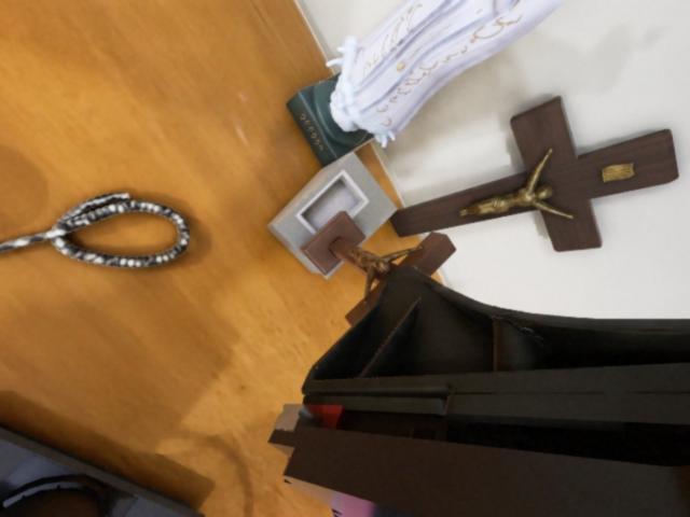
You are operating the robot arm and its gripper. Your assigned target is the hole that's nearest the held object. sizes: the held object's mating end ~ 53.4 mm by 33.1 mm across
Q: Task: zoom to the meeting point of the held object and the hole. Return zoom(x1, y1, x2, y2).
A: zoom(230, 120, 450, 340)
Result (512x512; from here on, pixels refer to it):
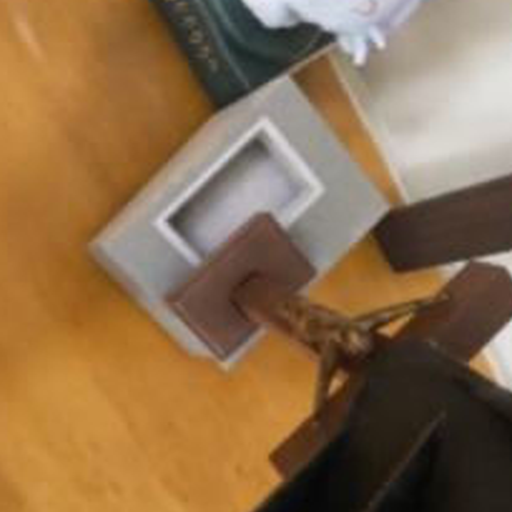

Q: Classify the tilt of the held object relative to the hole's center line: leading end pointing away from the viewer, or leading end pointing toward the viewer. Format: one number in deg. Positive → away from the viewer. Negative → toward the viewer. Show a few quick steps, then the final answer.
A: If it were straight, the held object would be seen about 17° from end-on
It's seen about 17° from end-on
Its rear end leans 17 - 17 = 0°
Final answer: 0

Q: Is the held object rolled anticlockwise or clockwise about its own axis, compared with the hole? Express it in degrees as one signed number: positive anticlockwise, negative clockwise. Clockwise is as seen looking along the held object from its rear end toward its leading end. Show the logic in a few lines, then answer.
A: Across its leading end, its midline runs from (187, 328) to (284, 240)
Matched to the hole, that would run from (189, 329) to (282, 238)
So it's rolled about 2° clockwise
Final answer: -2

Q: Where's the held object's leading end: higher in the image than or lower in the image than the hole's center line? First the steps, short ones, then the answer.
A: Leading end at (236, 283), hole at (242, 205)
Gap along the axis ≈ 9.0 mm
Pushed straight in, it lands at (230, 280)
Its miss has a component of 75.0 px toward the bottom of the picture
Scale that way ≈ 2.42 px/mm
Offset = 75.0 / 2.42 = 31.0 mm
Final answer: Lower

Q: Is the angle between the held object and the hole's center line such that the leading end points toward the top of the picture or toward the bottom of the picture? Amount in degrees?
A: 1° down

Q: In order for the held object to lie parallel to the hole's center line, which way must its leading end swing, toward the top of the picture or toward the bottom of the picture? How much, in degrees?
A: 1° up
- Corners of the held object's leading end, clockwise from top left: (159, 298), (259, 209), (308, 270), (213, 356)
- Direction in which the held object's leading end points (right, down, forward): [-0.31, -0.18, 0.93]
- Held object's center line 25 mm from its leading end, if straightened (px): (253, 293)
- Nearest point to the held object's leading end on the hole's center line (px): (248, 206)
